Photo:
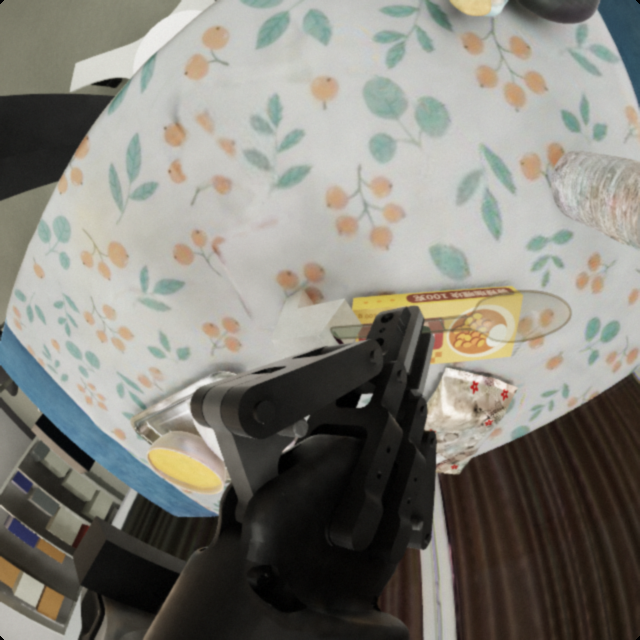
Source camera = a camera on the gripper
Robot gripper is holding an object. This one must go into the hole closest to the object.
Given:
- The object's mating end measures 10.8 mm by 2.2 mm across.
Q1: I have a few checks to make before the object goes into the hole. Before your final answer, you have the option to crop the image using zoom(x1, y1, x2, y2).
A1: zoom(300, 270, 400, 370)
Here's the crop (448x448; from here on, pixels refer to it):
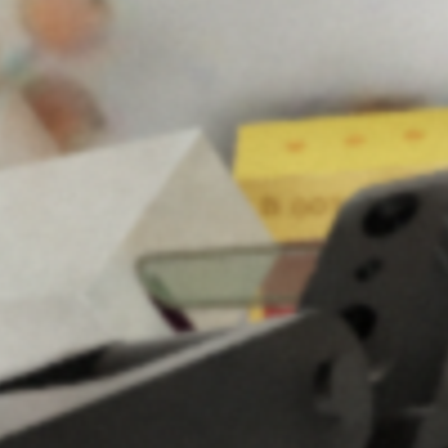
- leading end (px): (142, 284)
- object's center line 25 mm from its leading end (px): (286, 272)
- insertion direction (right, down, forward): [-0.67, 0.11, 0.73]
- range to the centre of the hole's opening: 19.3 cm
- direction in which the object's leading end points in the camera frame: [-0.68, 0.09, 0.72]
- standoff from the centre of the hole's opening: 0.2 mm
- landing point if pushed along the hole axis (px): (142, 284)
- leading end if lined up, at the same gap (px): (175, 315)
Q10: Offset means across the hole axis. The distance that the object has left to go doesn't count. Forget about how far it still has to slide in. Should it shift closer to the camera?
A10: No
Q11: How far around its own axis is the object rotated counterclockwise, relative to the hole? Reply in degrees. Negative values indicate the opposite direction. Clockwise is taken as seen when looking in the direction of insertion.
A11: 3
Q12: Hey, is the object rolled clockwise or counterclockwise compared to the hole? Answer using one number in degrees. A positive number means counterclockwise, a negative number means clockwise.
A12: 3
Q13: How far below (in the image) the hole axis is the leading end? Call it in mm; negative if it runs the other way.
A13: -4.7
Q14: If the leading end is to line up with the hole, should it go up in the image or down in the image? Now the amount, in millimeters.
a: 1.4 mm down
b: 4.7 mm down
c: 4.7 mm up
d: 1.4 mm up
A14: b
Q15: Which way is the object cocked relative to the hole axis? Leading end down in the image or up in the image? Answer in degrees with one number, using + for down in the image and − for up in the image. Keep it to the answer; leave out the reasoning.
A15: -1
